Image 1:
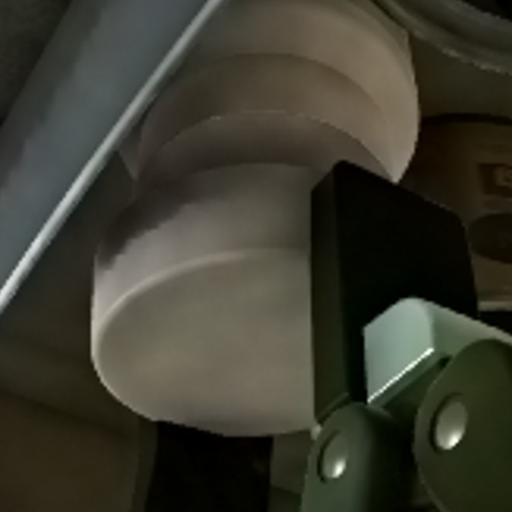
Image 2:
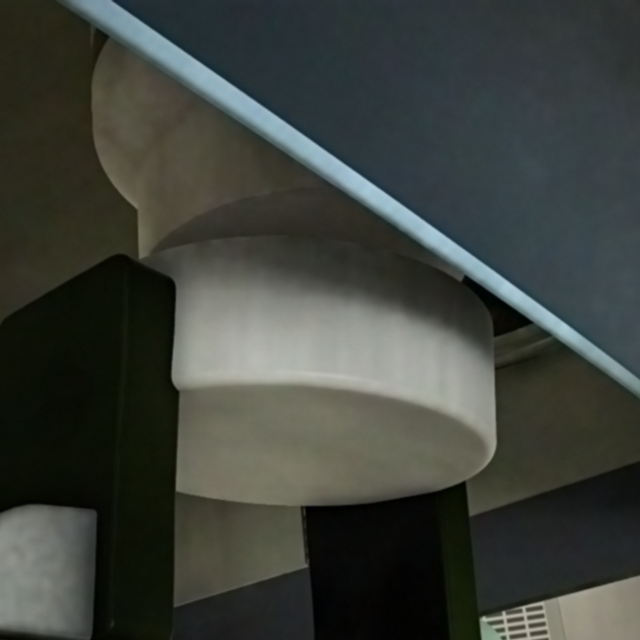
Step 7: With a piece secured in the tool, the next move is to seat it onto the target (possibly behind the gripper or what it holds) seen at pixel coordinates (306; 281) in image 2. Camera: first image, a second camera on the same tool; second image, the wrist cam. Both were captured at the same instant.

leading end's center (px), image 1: x=251, y=270
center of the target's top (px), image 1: x=264, y=218
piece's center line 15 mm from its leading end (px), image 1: x=258, y=355
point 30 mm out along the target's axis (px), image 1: x=261, y=374
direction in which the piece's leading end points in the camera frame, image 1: [-0.03, -0.83, 0.56]
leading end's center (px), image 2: x=294, y=331
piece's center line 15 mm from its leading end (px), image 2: x=289, y=451
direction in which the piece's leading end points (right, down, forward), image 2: [0.02, -0.93, 0.38]
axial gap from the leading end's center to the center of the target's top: 8.2 mm
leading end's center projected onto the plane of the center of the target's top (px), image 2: x=289, y=271
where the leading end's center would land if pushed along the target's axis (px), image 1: x=252, y=232
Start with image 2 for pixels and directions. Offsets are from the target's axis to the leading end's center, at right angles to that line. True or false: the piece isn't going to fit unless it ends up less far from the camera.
False
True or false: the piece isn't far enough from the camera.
True
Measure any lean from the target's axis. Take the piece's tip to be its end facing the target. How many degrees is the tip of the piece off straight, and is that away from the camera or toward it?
2°, toward the camera
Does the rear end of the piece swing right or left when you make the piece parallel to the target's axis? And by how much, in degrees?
right, 7°
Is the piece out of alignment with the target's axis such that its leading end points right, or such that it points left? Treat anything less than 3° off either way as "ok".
right
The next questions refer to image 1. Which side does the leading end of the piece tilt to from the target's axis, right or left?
left
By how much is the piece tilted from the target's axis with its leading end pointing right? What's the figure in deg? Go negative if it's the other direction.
-5
